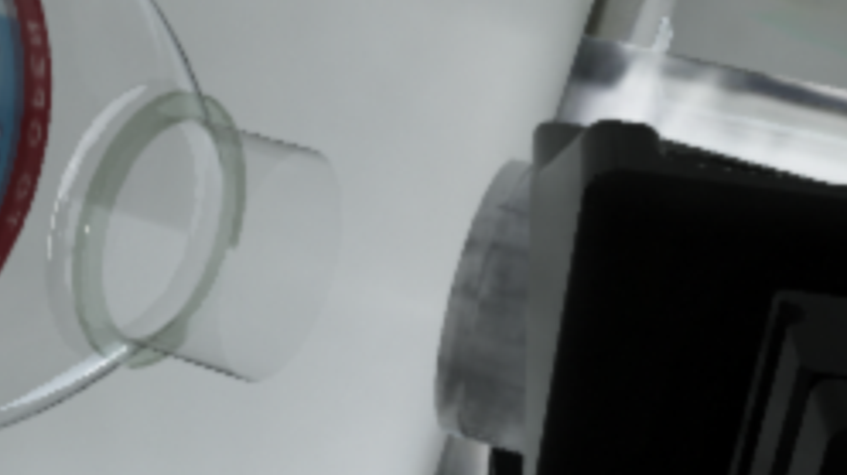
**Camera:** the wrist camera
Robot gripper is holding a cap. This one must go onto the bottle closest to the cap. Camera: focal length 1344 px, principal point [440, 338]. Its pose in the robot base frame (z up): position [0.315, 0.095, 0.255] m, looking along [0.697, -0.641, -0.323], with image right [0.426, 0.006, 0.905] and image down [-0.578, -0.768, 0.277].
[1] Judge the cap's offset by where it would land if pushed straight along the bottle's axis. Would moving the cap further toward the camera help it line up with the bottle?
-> Yes

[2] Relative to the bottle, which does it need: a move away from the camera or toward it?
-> toward

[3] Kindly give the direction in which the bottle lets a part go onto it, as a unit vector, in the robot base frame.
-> [0.00, 0.00, -1.00]

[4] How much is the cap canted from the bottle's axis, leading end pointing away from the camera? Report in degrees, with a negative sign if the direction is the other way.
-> -4.9

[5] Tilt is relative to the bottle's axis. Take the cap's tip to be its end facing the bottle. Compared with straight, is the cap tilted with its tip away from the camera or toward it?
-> It's tilted with its tip toward the camera.

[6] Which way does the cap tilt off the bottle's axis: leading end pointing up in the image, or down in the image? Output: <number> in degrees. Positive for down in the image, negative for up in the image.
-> 1.9

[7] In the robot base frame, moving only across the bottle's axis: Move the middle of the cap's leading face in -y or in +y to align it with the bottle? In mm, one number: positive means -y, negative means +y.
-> -1.7

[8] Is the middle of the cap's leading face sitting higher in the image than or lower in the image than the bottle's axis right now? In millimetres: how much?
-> 2.8 mm higher

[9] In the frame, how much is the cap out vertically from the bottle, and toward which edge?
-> 2.8 mm, toward the top edge

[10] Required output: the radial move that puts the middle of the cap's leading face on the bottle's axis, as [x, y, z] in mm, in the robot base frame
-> [-6.2, 1.7, 0.0]
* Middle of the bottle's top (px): [173, 233]
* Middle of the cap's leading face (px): [483, 297]
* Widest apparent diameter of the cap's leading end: 282 px
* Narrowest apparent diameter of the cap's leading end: 62 px
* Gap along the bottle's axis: 32.9 mm
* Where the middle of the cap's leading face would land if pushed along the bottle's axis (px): [207, 216]
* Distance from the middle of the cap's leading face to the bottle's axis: 6.4 mm
